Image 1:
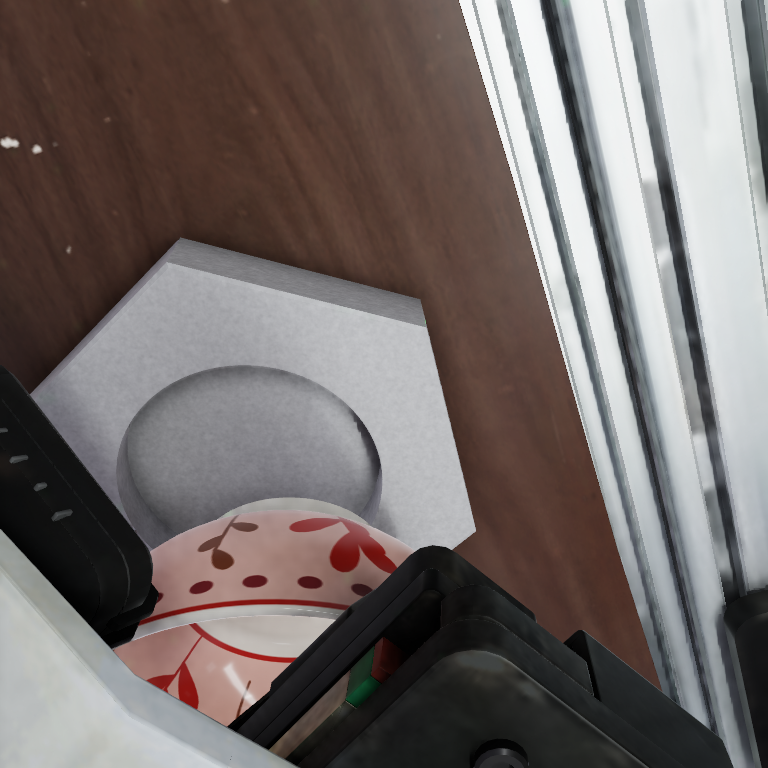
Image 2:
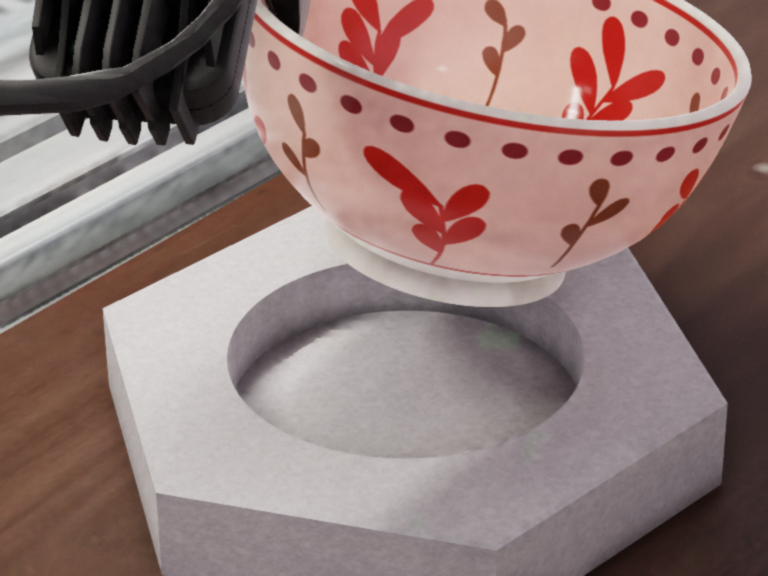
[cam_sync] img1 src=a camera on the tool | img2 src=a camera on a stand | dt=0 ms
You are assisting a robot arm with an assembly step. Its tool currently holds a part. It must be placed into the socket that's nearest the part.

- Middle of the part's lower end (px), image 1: [292, 561]
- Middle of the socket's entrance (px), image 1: [250, 484]
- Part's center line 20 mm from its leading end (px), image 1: [289, 619]
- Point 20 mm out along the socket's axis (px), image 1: [243, 523]
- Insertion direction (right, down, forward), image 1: [-0.04, -0.45, 0.89]
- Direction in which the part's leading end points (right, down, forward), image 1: [-0.03, -0.64, 0.77]
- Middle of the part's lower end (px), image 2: [444, 247]
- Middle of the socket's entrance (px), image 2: [405, 352]
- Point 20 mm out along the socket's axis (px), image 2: [405, 275]
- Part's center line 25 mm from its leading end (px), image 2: [467, 147]
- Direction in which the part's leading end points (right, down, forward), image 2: [-0.19, 0.88, 0.44]
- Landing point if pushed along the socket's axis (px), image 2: [444, 303]
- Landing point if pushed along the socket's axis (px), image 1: [295, 530]

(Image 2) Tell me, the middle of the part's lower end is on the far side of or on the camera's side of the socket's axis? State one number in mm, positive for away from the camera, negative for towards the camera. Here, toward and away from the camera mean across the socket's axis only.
20

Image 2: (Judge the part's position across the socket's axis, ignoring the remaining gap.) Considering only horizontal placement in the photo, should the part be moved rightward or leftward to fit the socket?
It should be moved leftward.

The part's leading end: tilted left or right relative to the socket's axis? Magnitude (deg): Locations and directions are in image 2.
11 degrees left

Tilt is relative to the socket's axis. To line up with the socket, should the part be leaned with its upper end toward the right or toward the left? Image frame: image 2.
Its upper end should be leaned toward the left.

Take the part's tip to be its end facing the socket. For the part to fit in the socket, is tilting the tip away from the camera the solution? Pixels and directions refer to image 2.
Yes

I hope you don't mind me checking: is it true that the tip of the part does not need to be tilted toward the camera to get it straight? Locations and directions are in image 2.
Yes
